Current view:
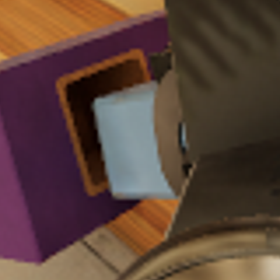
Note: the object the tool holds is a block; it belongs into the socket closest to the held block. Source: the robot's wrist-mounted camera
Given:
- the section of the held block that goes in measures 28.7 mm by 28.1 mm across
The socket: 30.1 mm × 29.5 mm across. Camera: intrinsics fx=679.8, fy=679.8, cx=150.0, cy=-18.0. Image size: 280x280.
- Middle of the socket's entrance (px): (116, 118)
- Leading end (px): (132, 136)
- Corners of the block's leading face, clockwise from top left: (88, 99), (154, 80), (173, 169), (108, 199)
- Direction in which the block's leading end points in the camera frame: [-0.72, 0.20, 0.66]
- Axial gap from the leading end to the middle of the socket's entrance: 0.001 m
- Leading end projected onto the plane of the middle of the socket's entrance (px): (130, 136)

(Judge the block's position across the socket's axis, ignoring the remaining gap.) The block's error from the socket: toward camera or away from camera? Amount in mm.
Away from camera, 5 mm.

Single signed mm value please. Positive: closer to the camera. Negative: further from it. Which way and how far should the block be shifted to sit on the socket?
5

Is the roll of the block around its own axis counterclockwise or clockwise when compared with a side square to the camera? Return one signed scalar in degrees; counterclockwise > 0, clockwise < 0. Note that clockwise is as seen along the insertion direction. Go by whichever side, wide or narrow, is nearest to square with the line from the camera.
+11.7

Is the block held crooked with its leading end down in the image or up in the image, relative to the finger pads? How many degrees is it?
Hard to tell from this view: somewhere between 11.0 deg up and 21.0 deg down. A closer look or another angle would help.

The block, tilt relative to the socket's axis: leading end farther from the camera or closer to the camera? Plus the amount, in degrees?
3.3 deg closer
